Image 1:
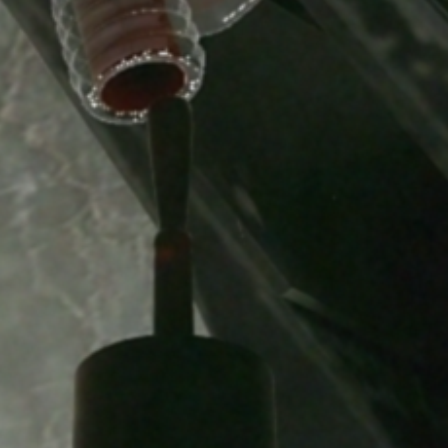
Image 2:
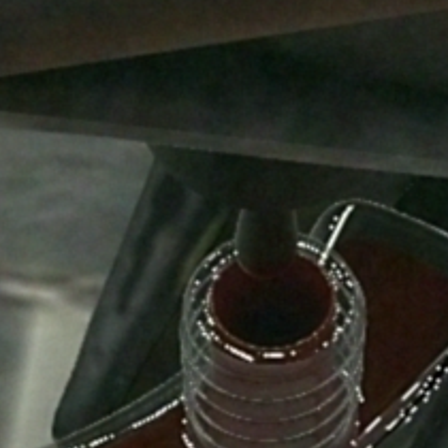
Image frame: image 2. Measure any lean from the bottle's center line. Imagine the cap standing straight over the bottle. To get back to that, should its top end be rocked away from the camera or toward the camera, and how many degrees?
Away from the camera, 13 degrees.

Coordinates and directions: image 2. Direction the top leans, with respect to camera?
Toward the camera.

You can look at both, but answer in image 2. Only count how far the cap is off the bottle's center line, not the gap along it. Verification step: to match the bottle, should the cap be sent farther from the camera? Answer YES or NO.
NO

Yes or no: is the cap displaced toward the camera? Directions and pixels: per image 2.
No

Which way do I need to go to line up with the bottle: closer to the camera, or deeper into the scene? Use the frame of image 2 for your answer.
Closer to the camera.
